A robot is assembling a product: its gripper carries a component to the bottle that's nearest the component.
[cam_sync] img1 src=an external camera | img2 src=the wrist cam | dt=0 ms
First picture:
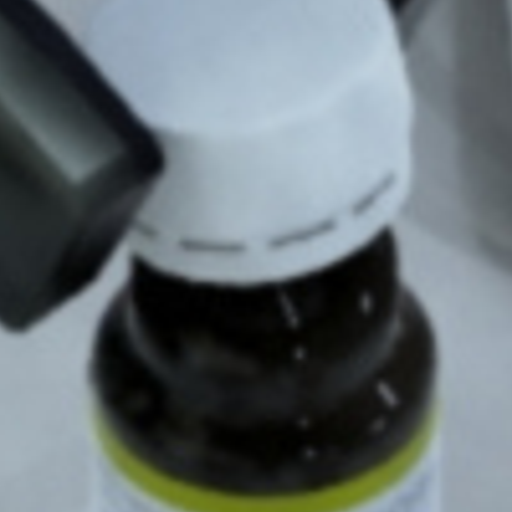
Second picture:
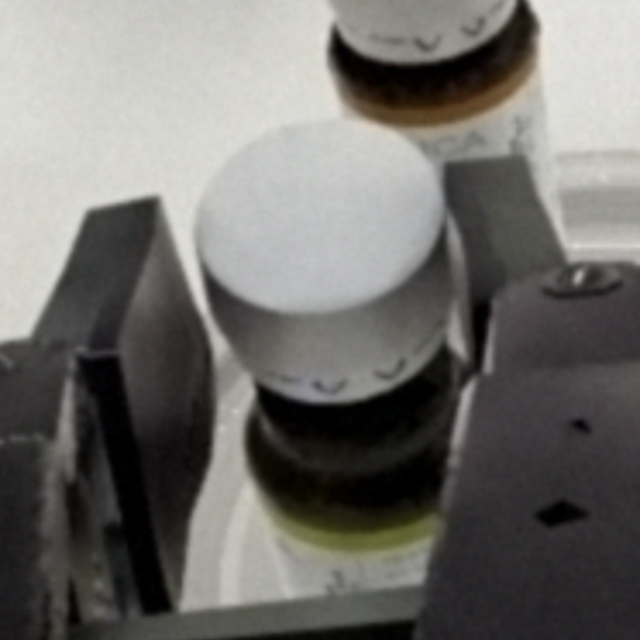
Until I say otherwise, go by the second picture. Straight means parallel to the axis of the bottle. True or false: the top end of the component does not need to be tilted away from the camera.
False
